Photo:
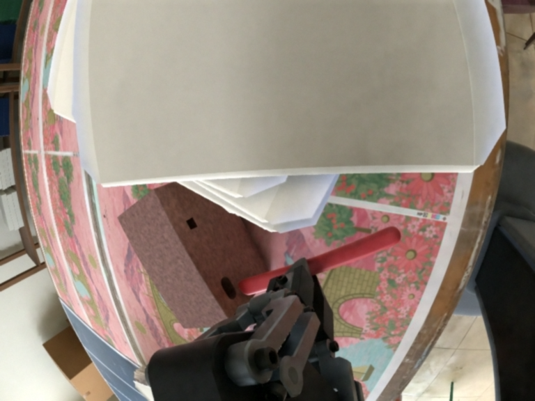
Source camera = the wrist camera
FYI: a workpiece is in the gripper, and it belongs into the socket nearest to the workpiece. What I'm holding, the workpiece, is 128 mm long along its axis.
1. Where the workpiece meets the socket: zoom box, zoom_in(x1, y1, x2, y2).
zoom_in(190, 250, 290, 350)
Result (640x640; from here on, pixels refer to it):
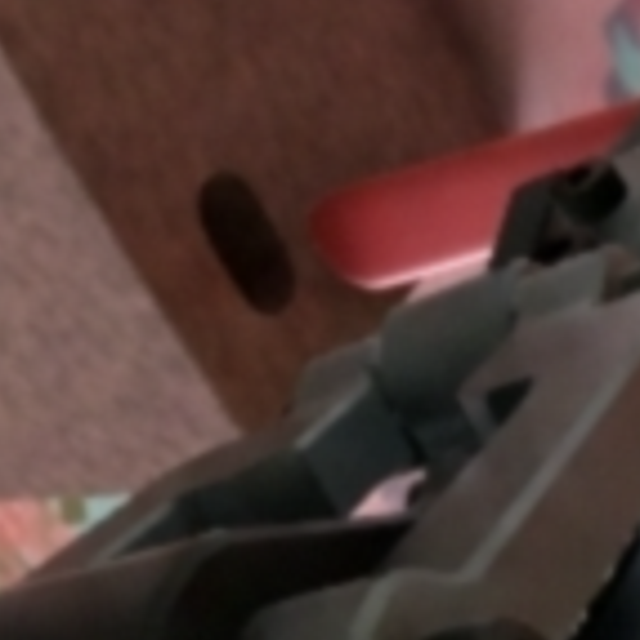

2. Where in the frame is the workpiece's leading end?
(323, 249)

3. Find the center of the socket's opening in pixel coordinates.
(248, 243)

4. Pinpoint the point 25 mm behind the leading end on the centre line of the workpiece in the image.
(472, 206)

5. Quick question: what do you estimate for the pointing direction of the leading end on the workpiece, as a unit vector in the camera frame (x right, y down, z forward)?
[-0.75, 0.42, 0.51]

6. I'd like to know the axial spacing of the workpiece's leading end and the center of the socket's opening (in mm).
4.1 mm

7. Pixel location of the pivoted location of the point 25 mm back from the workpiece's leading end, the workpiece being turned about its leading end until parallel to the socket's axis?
(485, 213)

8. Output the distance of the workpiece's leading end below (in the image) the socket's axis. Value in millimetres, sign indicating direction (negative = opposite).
2.7

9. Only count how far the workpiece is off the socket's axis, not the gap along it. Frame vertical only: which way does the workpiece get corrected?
Toward the top

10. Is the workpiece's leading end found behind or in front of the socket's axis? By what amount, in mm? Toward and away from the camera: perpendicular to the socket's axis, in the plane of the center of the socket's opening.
Behind, 9.1 mm

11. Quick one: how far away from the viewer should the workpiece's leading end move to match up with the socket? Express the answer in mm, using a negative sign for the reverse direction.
-9.1

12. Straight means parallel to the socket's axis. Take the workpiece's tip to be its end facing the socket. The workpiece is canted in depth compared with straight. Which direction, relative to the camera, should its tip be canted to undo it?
Toward the camera

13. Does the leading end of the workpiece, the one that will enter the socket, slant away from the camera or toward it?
away

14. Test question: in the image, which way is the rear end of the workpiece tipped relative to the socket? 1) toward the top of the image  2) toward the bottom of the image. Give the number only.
1
